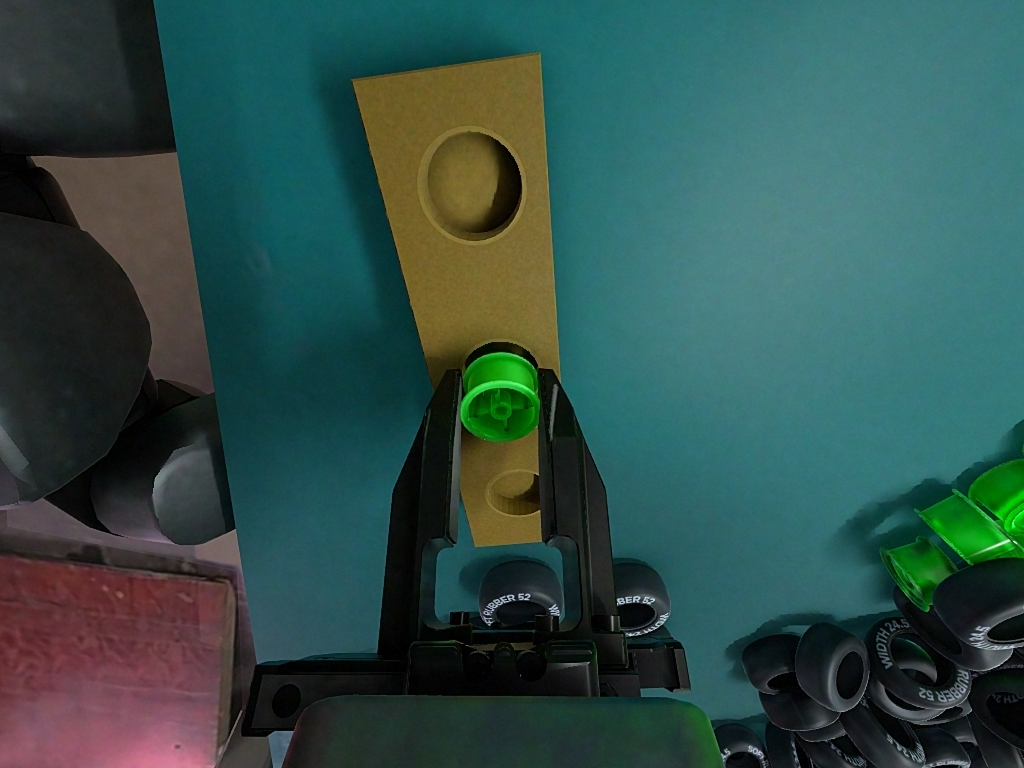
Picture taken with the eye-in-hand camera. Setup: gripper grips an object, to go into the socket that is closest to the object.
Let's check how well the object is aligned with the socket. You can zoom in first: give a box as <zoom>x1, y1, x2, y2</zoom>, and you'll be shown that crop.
<zoom>420, 310, 580, 470</zoom>
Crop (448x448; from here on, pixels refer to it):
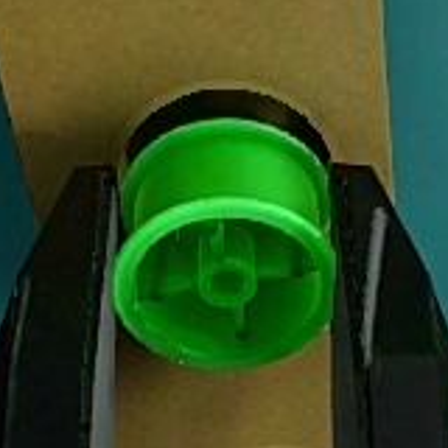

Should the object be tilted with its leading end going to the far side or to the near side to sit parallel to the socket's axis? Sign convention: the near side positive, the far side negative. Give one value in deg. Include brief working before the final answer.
Leading end at [226, 204]
10 mm back along its center line: [227, 256]
If it were straight, that would be at [225, 250]
The difference has a component of 6.6 px to the far side
At about 6.92 px/mm, that's 6.6 / 6.92 = 1.0 mm
Its rear end leans asin(1.0 / 10) = 6° that way, so its leading end points to the near side
Final answer: -6

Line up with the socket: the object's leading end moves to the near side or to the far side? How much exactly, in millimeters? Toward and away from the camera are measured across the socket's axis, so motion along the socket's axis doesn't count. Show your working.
Leading end at [226, 204], socket at [226, 185]
Gap along the axis ≈ 1.4 mm
Pushed straight in, it lands at [226, 198]
Its miss has a component of 12.7 px to the far side
Scale that way ≈ 6.73 px/mm
Offset = 12.7 / 6.73 = 1.9 mm
Final answer: near side, 1.9 mm
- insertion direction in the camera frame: [-0.01, -0.55, 0.84]
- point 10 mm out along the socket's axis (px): [225, 230]
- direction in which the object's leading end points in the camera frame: [-0.02, -0.62, 0.78]
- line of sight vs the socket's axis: 32 degrees
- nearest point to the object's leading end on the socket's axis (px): [226, 191]
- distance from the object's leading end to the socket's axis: 1.9 mm
